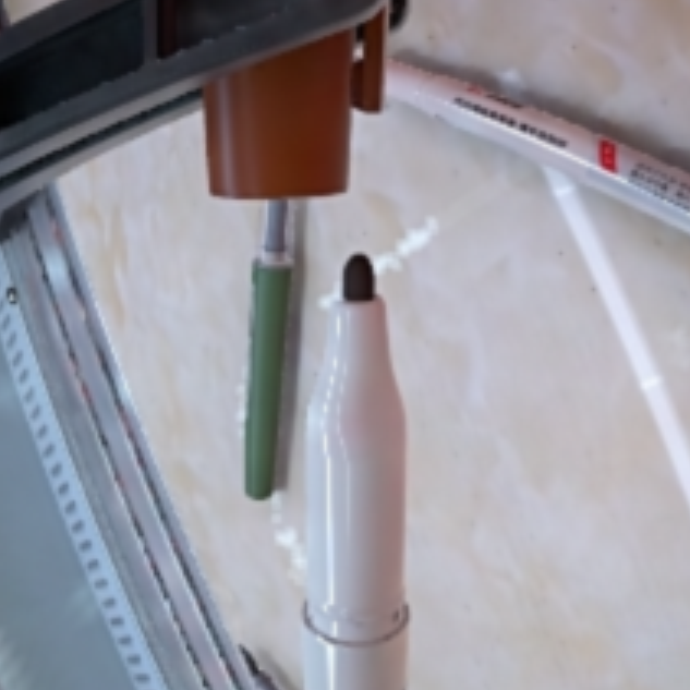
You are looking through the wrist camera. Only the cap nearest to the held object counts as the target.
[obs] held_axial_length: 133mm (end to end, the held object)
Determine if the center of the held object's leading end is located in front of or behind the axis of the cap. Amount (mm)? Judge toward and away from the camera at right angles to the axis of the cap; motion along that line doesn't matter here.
Hard to tell from this view: probably between 5.0 mm in front and 5.0 mm behind. I'd look again from closer, or from another side.
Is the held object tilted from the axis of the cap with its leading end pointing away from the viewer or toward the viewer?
Toward
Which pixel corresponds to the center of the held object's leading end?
(359, 253)
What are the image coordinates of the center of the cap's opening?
(278, 192)
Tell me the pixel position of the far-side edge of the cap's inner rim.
(281, 187)
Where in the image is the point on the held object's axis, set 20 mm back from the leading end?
(356, 490)
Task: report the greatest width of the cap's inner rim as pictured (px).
121 px
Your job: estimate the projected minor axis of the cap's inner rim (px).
11 px
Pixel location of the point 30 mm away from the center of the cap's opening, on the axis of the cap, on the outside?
(290, 540)
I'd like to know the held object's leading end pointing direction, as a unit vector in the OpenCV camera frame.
[0.02, -0.91, -0.41]
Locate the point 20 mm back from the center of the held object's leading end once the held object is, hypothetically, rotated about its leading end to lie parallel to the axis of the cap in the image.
(359, 499)
